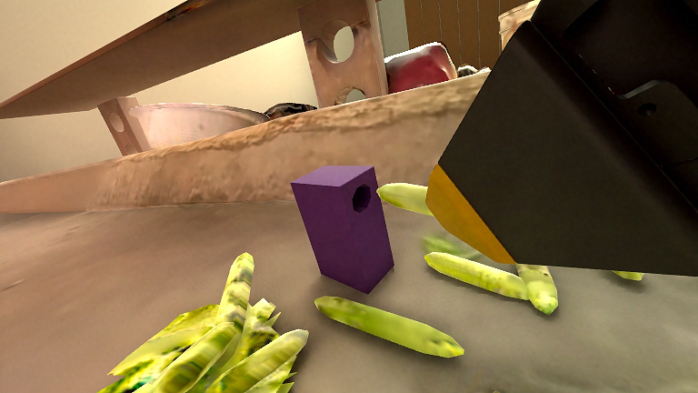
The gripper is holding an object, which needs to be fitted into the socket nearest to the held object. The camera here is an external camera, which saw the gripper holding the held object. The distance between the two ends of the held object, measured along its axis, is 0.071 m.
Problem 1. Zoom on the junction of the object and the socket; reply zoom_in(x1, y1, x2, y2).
zoom_in(310, 120, 430, 240)
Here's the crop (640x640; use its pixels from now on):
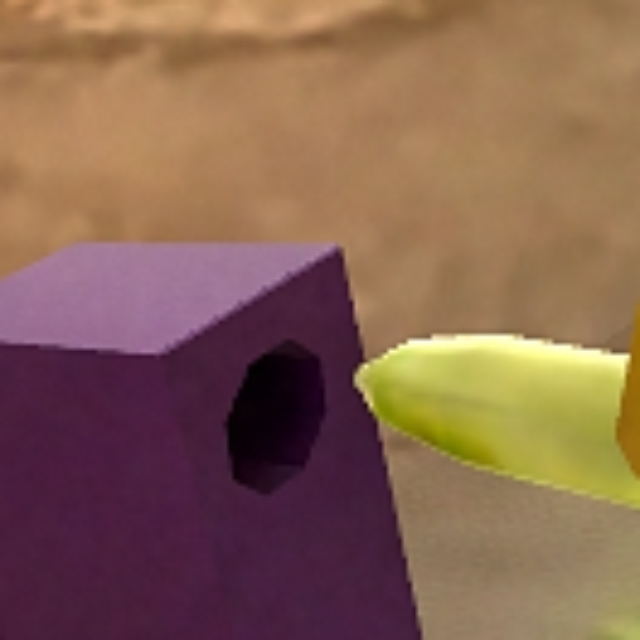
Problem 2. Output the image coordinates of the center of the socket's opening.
[278, 417]
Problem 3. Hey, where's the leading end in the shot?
[360, 374]
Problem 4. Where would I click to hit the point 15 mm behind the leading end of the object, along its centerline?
[492, 402]
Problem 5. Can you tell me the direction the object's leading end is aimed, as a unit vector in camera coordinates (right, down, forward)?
[-0.76, -0.19, 0.62]
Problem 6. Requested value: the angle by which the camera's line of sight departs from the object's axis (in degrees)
57
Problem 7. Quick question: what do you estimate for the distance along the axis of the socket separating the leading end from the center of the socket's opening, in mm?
11.1
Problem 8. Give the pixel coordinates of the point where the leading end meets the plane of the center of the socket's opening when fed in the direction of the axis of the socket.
[275, 367]
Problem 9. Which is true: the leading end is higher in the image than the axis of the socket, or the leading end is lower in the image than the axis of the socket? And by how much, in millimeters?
5.2 mm higher
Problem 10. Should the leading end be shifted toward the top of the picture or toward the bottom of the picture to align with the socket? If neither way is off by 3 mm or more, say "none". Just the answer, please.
Down
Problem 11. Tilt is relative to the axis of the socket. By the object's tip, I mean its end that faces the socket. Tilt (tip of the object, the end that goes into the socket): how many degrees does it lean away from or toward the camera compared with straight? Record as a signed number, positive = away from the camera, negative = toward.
-4°
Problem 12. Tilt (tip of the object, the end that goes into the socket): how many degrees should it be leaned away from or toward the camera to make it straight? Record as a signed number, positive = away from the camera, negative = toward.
4°
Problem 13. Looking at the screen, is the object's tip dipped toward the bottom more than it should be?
No
